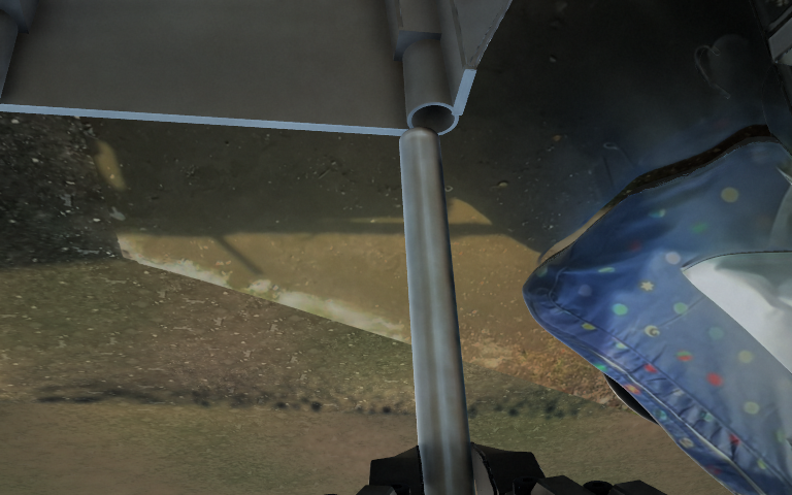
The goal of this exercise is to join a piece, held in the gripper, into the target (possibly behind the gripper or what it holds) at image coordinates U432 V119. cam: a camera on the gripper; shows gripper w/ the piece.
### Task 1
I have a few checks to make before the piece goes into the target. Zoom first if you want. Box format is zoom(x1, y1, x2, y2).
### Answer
zoom(320, 20, 560, 260)
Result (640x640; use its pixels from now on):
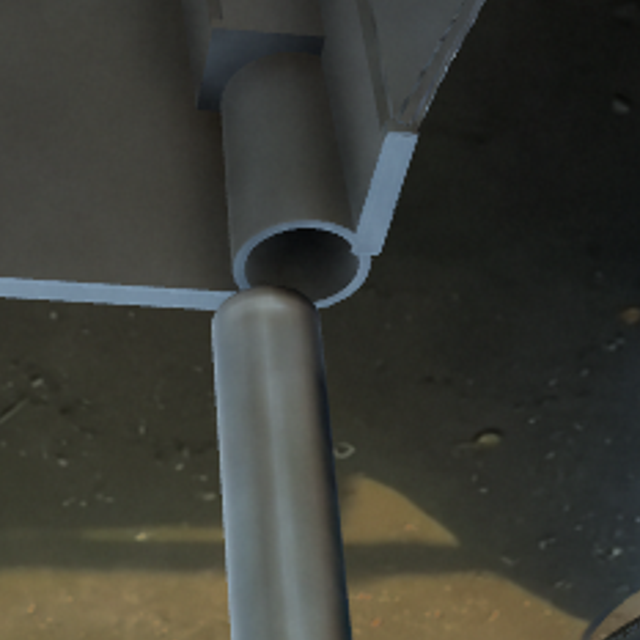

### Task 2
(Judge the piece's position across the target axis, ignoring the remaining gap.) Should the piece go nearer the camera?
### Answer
Yes

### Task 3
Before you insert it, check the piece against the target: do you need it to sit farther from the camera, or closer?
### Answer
Closer

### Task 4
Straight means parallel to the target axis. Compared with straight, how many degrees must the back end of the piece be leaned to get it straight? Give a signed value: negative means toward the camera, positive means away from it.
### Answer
+4°

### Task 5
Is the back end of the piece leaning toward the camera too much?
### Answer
Yes
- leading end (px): (265, 322)
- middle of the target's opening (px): (301, 267)
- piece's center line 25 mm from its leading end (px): (278, 469)
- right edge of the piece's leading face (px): (320, 317)
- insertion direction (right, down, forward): [-0.04, -0.85, 0.53]
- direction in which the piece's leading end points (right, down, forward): [-0.04, -0.81, 0.59]
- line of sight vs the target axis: 50°
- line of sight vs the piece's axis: 47°
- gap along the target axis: 7 mm
